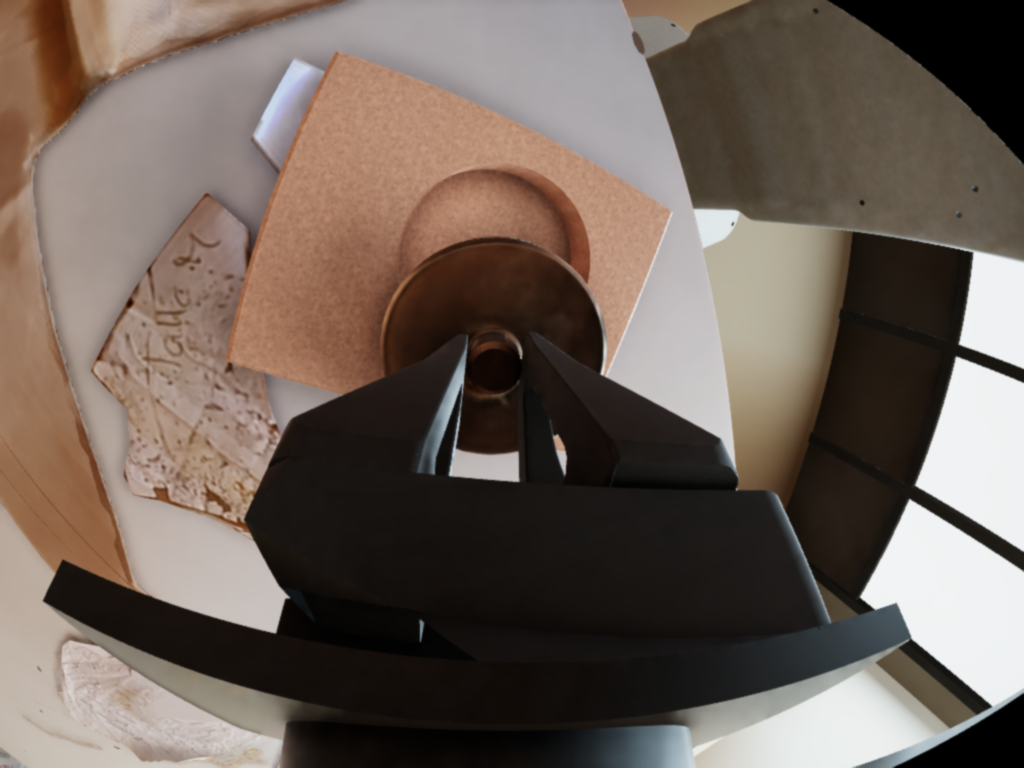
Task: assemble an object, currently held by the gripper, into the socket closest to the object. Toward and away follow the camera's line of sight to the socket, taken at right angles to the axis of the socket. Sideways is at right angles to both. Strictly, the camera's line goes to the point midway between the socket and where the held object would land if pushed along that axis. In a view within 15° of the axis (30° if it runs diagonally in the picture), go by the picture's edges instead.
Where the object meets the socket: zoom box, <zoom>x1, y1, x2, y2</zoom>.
<zoom>210, 50, 730, 570</zoom>
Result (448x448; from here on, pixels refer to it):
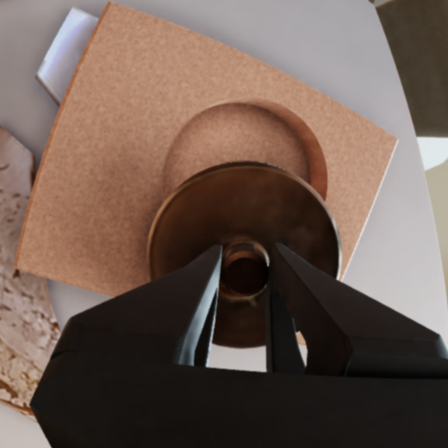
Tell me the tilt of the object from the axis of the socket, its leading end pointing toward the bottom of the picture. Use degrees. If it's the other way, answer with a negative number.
-8.7
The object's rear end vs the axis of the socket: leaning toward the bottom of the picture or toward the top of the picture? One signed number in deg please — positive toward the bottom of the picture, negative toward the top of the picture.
8.7
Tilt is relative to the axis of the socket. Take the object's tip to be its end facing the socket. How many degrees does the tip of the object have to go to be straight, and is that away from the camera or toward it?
13.6°, toward the camera
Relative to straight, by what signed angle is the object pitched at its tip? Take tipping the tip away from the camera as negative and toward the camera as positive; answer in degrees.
-13.6°
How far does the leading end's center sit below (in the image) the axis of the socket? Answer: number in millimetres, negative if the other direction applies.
24.5
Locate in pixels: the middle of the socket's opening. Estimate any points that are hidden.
x=249, y=184
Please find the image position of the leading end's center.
x=244, y=252
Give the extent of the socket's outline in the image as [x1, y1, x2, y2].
[160, 97, 327, 268]
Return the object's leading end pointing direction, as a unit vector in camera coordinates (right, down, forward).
[-0.05, -0.35, 0.93]
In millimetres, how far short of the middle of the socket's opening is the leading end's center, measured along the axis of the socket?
11.5 mm
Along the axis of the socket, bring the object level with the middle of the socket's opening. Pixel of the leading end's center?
x=236, y=245
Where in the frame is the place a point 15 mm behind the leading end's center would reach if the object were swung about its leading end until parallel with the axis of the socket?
x=256, y=262
